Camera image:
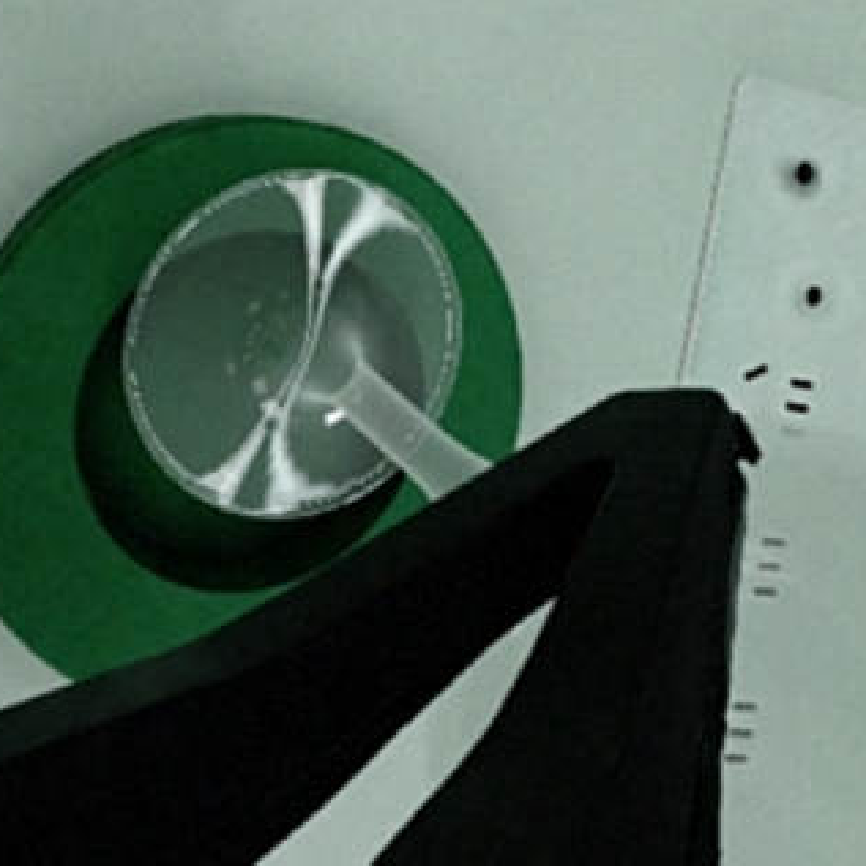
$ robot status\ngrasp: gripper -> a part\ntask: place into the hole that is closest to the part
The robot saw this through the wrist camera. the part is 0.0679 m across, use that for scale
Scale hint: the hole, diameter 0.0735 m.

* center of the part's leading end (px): (299, 340)
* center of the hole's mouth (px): (259, 409)
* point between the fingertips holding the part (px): (833, 718)
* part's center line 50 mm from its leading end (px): (377, 413)
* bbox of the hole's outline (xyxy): [74, 232, 424, 593]
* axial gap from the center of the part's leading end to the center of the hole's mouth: 15.0 mm
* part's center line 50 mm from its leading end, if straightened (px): (374, 404)
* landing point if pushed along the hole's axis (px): (281, 325)
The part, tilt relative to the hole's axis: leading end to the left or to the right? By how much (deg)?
left, 0.6°
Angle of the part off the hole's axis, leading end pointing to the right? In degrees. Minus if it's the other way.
-0.6
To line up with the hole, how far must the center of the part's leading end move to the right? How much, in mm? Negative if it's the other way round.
-4.6
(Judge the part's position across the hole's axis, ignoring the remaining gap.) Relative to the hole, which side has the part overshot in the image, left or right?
Right
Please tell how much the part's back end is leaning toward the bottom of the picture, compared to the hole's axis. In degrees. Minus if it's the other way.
1.7
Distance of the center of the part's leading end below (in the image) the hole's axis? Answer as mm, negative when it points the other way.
-16.8
